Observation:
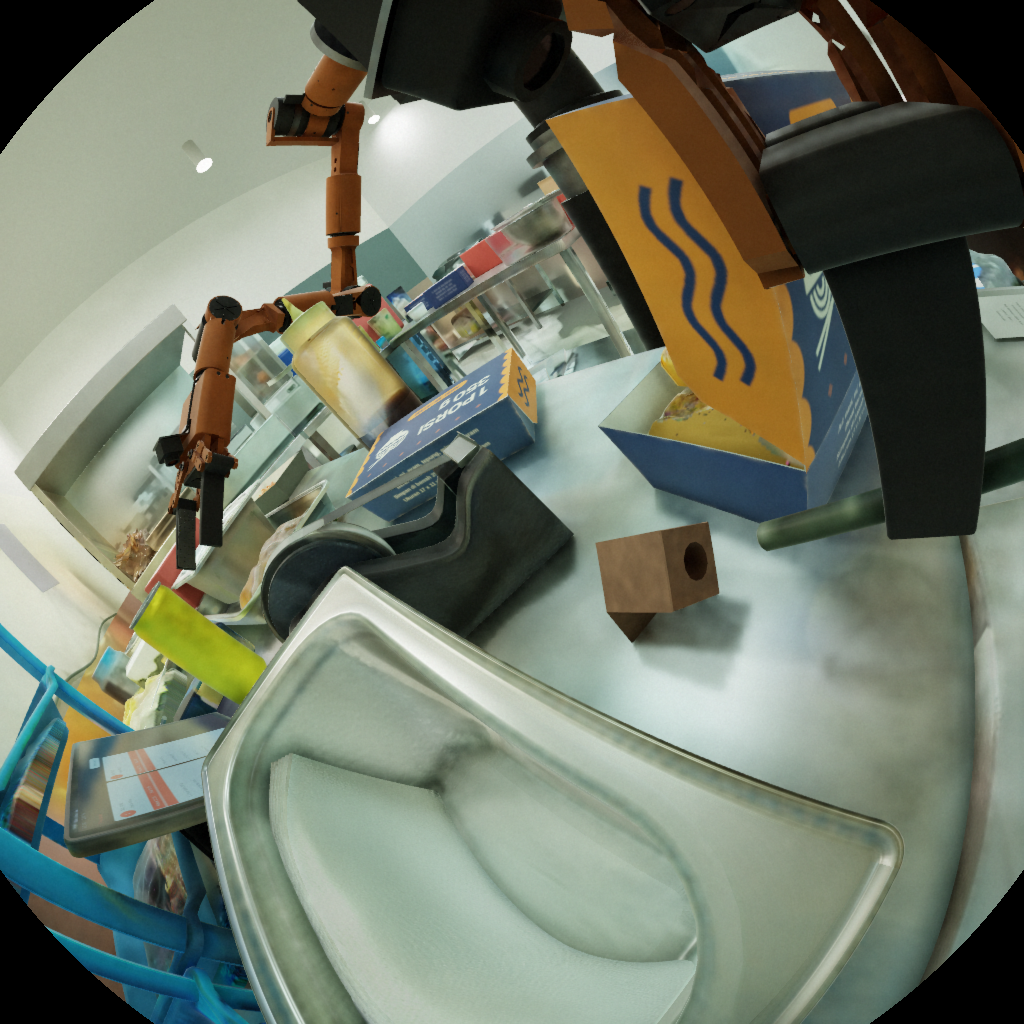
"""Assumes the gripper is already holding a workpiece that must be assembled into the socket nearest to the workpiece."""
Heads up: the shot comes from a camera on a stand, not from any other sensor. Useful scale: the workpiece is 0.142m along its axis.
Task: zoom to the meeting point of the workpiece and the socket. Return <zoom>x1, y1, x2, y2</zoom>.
<zoom>560, 400, 850, 690</zoom>
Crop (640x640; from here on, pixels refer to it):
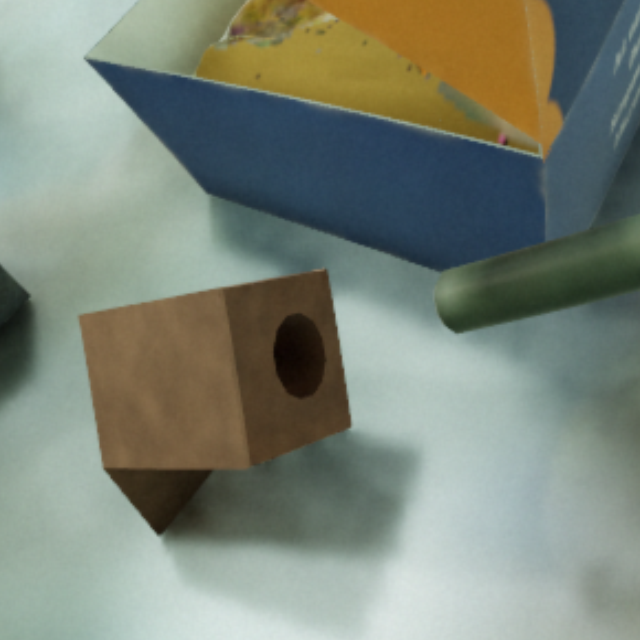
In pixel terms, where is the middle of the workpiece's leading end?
[447, 302]
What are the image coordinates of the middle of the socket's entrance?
[300, 355]
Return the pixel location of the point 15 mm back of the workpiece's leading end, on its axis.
[548, 277]
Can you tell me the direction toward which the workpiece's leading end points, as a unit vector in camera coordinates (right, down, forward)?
[-0.43, 0.23, 0.87]
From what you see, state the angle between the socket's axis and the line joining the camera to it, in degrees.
53
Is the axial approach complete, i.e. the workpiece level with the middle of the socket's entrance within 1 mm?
no
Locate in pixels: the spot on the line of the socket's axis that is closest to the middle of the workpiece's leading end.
[471, 332]
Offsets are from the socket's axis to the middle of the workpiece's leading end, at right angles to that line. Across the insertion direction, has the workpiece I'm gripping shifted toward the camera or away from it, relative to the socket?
It has shifted toward the camera.
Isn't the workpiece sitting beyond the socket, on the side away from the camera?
No
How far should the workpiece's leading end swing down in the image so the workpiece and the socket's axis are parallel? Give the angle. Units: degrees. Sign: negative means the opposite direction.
-3
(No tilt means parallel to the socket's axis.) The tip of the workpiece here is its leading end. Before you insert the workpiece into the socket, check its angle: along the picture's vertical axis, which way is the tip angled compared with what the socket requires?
Down
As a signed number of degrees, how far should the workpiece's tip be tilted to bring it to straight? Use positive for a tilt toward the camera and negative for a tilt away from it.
+2°
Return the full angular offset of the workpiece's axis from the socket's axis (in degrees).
4
